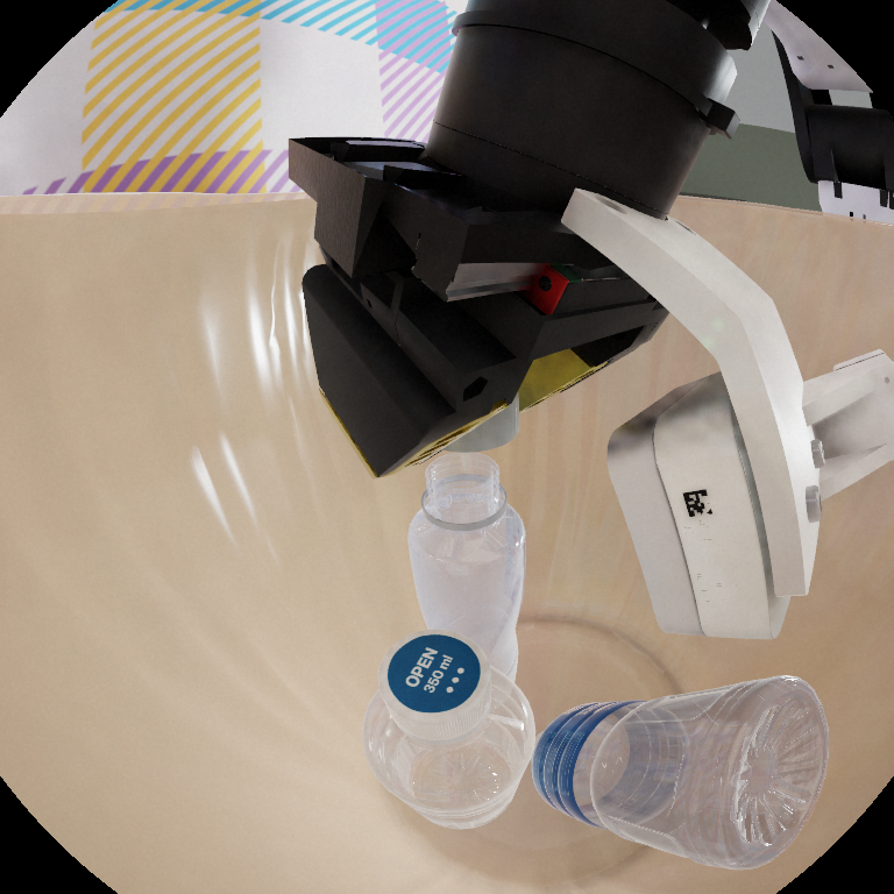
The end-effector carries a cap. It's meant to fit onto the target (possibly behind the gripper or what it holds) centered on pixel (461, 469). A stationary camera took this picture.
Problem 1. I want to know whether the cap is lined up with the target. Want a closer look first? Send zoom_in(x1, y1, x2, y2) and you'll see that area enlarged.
zoom_in(390, 380, 550, 540)
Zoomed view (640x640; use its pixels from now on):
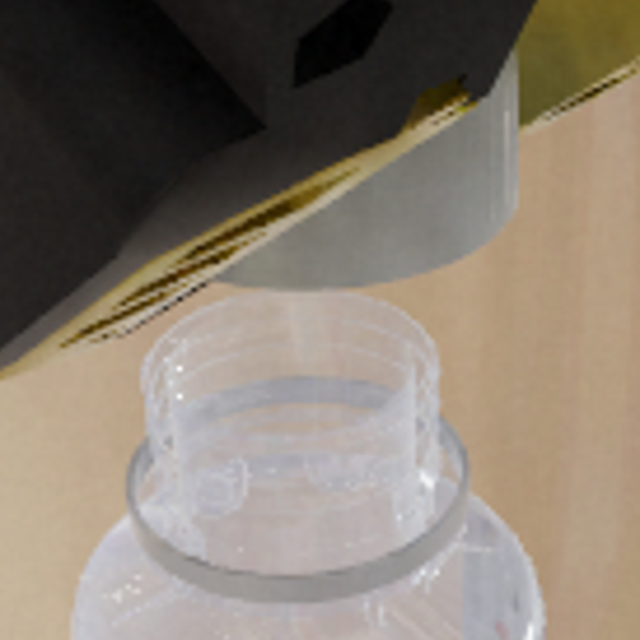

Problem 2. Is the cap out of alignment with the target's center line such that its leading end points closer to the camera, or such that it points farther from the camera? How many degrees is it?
0 degrees

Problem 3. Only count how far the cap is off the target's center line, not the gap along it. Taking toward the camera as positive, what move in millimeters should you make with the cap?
-4.0 mm

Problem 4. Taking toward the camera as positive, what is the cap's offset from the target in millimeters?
4.0 mm
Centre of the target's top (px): (288, 357)
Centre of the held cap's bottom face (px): (318, 194)
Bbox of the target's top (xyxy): [140, 284, 438, 444]
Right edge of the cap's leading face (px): (515, 183)
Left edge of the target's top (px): (138, 366)
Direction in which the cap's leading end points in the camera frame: [0.07, 0.88, 0.48]
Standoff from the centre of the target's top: 19.2 mm
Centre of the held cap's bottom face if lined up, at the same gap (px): (276, 177)
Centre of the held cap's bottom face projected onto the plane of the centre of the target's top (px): (328, 377)
